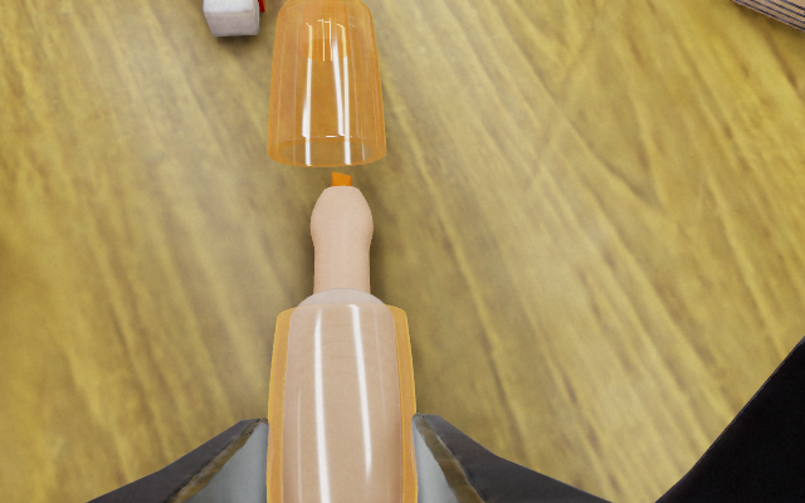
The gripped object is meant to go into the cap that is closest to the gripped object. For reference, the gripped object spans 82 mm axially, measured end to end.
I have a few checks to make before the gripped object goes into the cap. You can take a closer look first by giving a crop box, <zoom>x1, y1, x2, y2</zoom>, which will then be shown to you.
<zoom>240, 100, 480, 340</zoom>
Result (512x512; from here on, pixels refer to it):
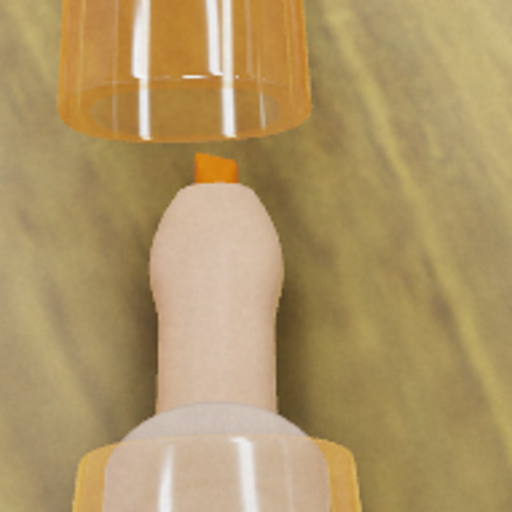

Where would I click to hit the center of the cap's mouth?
(184, 112)

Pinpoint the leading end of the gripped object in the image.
(215, 154)

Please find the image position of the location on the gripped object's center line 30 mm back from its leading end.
(217, 429)

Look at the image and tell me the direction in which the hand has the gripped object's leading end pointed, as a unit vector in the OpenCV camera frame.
[-0.04, -0.90, 0.44]

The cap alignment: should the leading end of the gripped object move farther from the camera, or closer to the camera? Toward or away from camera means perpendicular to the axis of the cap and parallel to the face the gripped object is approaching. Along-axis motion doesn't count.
Closer

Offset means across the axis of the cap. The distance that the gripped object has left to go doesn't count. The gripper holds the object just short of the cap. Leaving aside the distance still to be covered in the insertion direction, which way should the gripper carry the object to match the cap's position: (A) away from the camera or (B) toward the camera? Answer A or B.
B

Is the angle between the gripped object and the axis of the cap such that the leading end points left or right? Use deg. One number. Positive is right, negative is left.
1.0

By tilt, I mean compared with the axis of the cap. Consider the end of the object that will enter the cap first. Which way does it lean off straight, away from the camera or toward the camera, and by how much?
Away from the camera, 9.7°

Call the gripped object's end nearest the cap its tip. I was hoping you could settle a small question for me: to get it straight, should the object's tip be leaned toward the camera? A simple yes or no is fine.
Yes

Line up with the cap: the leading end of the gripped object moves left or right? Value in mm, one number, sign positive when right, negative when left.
-3.0

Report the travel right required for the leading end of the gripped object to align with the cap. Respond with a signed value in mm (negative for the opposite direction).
-3.0
